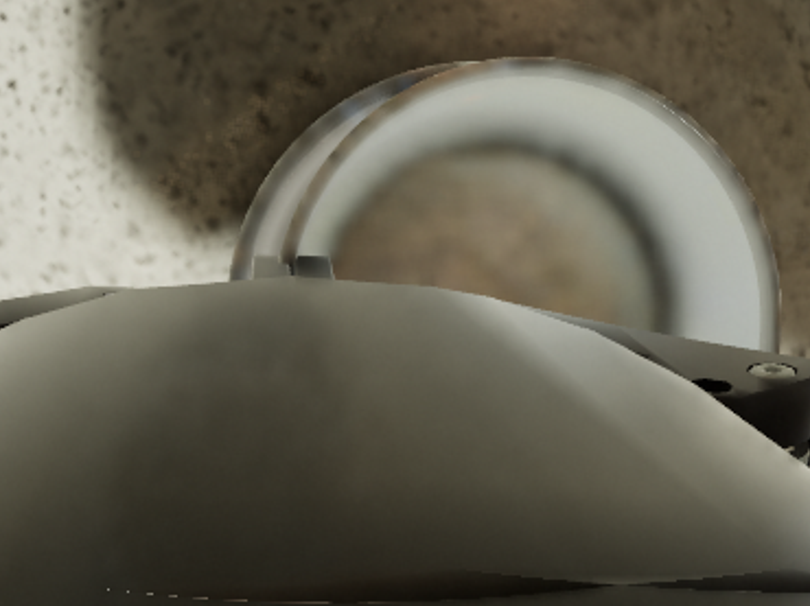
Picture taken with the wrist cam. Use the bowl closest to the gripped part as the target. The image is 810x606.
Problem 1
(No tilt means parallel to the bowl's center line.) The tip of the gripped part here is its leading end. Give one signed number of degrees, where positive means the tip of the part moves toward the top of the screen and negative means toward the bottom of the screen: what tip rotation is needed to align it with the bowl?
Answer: 7.5

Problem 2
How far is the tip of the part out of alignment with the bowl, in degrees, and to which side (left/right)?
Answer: 5.6 degrees, left

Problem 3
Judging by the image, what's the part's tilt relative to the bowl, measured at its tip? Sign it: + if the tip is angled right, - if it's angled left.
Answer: -5.6°
